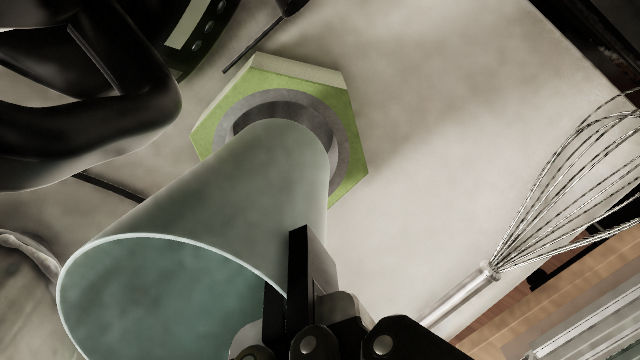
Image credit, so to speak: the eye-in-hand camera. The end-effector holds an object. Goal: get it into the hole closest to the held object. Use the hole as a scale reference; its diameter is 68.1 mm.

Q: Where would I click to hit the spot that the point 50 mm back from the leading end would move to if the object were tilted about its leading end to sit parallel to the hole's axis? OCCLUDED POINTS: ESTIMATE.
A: (278, 207)

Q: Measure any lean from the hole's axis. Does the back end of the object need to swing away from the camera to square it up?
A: No

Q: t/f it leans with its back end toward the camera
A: false

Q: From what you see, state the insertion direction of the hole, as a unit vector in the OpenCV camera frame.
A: [-0.05, -0.47, 0.88]

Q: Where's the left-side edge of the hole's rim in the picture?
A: (224, 150)

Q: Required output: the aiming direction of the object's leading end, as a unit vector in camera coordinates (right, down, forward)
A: [0.16, -0.49, 0.85]

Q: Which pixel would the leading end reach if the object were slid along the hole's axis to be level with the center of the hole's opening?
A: (282, 155)

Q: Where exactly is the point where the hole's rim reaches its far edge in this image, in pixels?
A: (278, 203)

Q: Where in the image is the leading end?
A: (281, 162)

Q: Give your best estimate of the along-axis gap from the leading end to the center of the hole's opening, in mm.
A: 9 mm

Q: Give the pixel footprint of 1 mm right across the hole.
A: 1.7

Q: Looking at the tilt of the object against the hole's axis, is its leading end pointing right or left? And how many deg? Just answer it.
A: right, 12°

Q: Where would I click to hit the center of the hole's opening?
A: (281, 155)
